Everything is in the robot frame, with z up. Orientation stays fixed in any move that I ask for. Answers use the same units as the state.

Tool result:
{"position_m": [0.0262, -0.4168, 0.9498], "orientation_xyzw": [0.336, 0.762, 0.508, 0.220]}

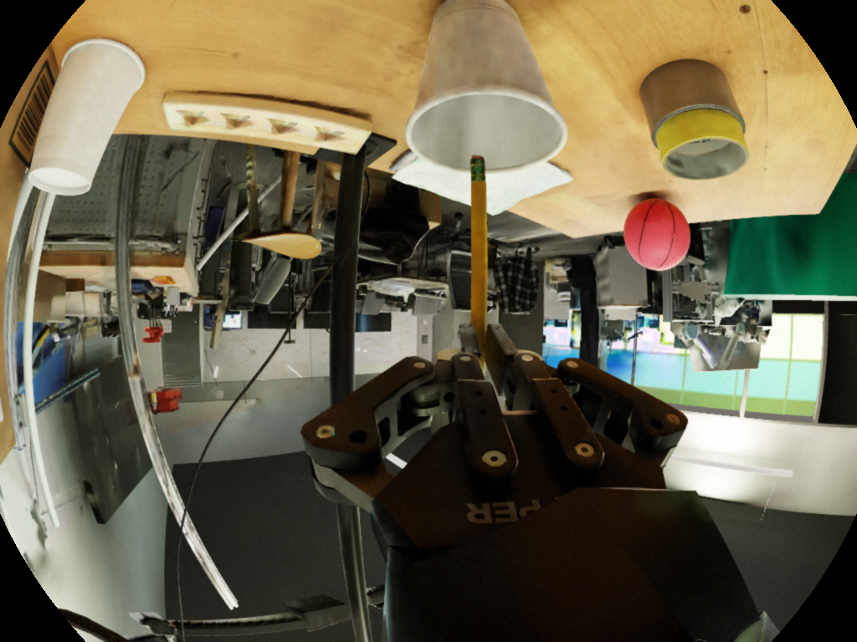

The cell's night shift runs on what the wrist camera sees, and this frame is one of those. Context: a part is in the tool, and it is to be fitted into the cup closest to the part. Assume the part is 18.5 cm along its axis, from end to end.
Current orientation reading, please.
[0.336, 0.762, 0.508, 0.220]
